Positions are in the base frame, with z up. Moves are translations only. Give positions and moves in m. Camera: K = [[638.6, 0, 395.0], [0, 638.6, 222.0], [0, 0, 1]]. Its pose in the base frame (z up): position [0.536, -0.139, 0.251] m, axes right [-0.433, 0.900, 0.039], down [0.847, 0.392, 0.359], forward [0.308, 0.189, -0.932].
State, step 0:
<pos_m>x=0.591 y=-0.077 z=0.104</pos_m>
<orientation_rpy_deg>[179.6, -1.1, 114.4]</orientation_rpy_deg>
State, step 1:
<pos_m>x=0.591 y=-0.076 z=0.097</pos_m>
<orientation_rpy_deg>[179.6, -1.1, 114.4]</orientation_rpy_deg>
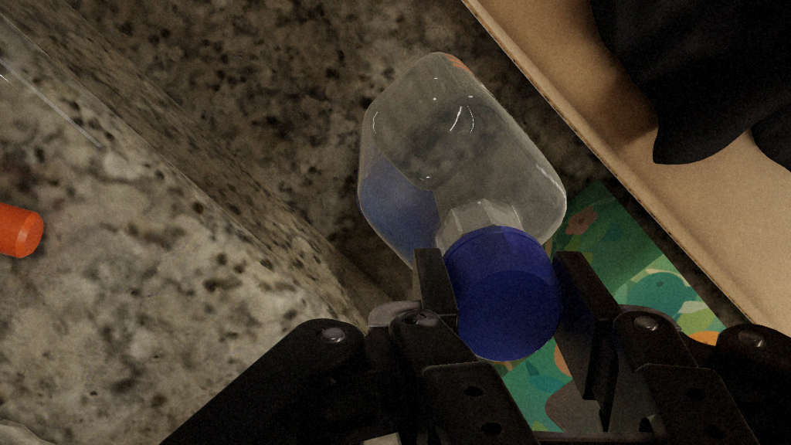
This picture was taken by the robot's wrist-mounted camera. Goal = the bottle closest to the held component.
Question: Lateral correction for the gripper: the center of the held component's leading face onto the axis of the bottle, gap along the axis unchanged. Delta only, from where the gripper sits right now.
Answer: x=-0.003 y=-0.002 z=0.000
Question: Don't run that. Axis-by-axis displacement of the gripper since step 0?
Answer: x=0.000 y=0.001 z=-0.007
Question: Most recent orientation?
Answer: [179.6, -1.1, 114.4]
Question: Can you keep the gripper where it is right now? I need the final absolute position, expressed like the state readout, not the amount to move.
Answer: x=0.591 y=-0.076 z=0.097
